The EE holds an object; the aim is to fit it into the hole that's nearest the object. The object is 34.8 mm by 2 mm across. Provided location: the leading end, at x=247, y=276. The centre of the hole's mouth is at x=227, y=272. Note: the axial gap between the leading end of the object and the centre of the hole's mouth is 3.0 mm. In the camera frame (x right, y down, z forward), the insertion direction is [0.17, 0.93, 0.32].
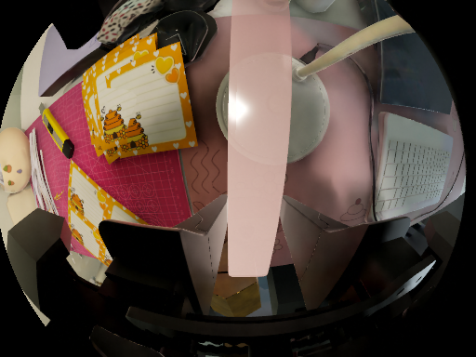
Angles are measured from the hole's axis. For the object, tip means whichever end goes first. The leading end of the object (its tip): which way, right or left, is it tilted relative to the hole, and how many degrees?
Left, 10.7°
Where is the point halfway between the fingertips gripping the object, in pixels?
x=251, y=202
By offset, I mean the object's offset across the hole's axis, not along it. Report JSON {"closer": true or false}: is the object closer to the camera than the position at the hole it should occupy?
{"closer": true}
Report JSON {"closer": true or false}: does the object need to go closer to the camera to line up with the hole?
{"closer": false}
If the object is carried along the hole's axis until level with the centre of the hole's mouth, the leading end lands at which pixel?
x=248, y=278
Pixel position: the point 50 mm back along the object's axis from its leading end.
x=252, y=234
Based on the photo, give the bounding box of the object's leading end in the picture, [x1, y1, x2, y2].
[228, 274, 266, 277]
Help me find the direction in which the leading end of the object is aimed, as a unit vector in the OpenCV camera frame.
[-0.02, 0.94, 0.35]
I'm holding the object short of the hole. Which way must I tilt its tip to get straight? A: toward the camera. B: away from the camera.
A
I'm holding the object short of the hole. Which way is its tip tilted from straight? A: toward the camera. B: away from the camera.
B
